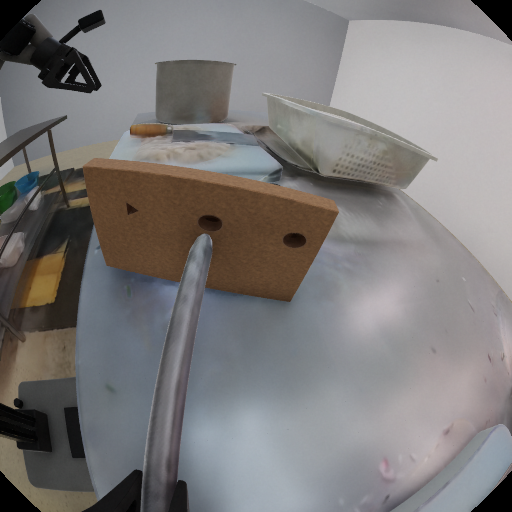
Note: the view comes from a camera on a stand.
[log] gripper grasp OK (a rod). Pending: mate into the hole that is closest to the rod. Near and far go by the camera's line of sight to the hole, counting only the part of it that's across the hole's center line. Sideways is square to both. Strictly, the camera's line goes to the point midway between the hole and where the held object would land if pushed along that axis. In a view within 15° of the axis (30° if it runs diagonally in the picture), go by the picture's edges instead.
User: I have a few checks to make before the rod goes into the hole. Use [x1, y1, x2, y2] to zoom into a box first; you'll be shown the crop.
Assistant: [160, 200, 280, 320]
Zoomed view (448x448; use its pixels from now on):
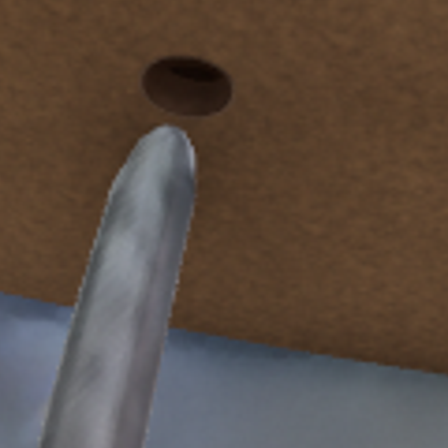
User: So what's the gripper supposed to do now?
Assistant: Swing the rod's rear end 2 degrees left and 8 degrees toward the camera, pivoting on its leading end. Then push it straight in.
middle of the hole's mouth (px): (186, 87)
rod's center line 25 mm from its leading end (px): (141, 244)
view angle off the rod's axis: 48 degrees
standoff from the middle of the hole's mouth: 13.6 mm
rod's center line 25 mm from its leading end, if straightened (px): (139, 230)
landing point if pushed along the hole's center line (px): (185, 90)
